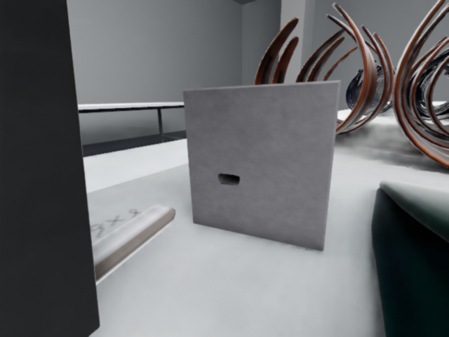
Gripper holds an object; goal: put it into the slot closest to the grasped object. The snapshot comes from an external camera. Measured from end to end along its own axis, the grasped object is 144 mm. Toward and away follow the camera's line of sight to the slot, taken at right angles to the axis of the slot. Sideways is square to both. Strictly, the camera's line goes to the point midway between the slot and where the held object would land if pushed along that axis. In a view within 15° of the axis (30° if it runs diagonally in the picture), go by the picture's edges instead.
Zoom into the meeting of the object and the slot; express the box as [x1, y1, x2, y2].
[60, 90, 270, 300]
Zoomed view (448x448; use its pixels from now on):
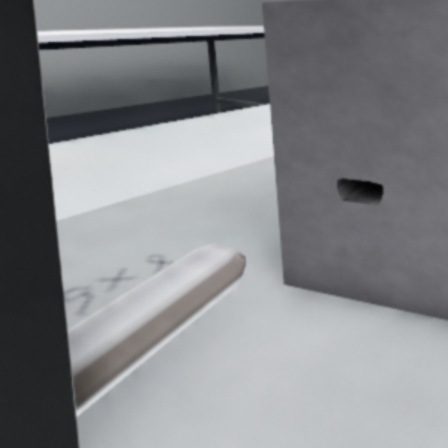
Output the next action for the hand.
Swing the object's rear end 6° closer to the camera, pivoting on its leading end. Shift the object 3.4 mm down in the image and 0.6 mm closer to the camera. Then push it straight in.
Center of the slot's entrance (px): [359, 191]
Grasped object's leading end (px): [229, 258]
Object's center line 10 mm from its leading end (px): [168, 303]
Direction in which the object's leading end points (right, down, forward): [0.47, -0.34, 0.82]
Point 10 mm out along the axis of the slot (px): [335, 210]
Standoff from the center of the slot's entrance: 34.7 mm
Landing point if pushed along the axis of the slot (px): [346, 178]
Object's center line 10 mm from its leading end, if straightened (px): [171, 298]
